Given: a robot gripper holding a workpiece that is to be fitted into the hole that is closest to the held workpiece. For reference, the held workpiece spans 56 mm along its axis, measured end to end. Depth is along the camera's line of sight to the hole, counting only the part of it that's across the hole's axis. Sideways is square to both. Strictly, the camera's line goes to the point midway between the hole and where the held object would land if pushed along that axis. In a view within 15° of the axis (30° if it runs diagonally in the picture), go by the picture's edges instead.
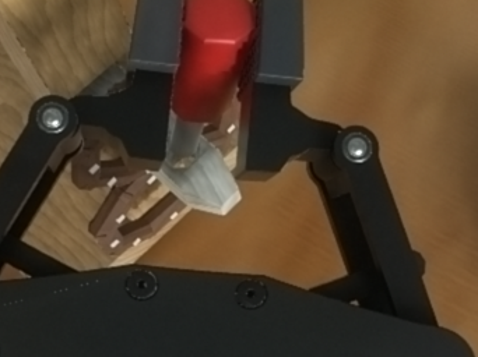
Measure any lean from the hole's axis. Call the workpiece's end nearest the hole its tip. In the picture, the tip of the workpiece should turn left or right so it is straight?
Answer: right
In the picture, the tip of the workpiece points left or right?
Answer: left
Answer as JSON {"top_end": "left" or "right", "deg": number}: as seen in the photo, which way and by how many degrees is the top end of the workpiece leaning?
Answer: {"top_end": "right", "deg": 16}
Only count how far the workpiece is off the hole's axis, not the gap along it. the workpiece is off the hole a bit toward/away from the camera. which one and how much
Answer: toward, 1.2 mm
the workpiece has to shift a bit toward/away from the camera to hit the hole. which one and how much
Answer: away, 1.2 mm
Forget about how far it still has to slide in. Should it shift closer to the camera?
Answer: No
